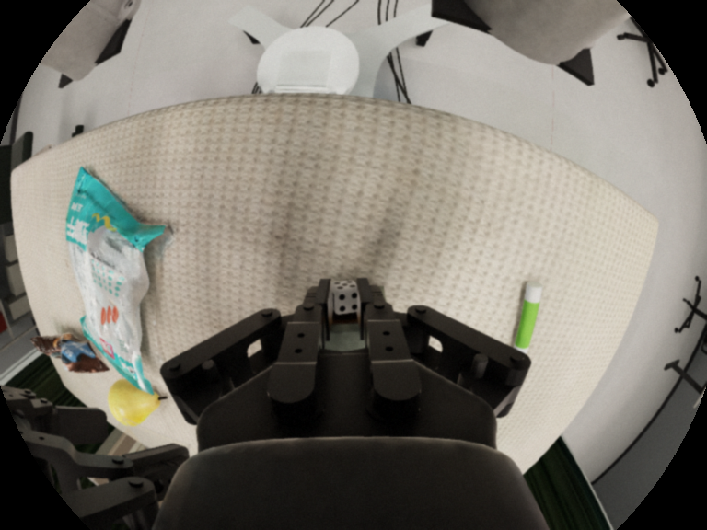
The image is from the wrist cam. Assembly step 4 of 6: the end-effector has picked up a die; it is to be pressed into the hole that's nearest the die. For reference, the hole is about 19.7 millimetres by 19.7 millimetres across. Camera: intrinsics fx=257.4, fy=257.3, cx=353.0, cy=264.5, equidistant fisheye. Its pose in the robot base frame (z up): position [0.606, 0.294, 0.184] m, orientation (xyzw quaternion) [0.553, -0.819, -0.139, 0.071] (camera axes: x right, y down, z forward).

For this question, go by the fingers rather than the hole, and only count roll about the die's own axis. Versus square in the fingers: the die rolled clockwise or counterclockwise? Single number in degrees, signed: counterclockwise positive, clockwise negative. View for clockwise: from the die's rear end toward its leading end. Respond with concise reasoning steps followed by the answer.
Across its leading end, its midline runs from (333, 310) to (357, 306)
Square in the fingers, that would run from (332, 308) to (357, 308)
So it's rolled about 14° counterclockwise
Final answer: 14
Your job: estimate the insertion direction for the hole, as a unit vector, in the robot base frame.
[-0.95, 0.30, 0.00]
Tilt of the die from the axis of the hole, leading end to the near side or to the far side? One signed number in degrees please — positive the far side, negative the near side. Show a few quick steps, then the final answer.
If it were straight, the die would be seen about 63° from end-on
It's seen about 63° from end-on
Its rear end leans 63 - 63 = 0°
Final answer: 0
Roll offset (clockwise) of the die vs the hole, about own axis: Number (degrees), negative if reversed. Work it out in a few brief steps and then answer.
Across its leading end, its midline runs from (333, 310) to (357, 306)
Matched to the hole, that would run from (333, 308) to (357, 308)
So it's rolled about 18° counterclockwise
Final answer: -18
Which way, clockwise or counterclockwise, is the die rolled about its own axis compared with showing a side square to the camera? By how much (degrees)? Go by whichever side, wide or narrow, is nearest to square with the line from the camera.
counterclockwise, 14°
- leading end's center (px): (345, 308)
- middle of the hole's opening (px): (345, 314)
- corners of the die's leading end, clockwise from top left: (330, 304), (354, 301), (361, 312), (335, 315)
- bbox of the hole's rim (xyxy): [327, 306, 361, 323]
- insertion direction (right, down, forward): [0.08, 0.95, 0.30]
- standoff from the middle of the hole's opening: 4.1 mm
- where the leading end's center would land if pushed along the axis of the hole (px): (346, 314)
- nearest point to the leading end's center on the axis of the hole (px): (344, 308)
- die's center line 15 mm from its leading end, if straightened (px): (343, 286)
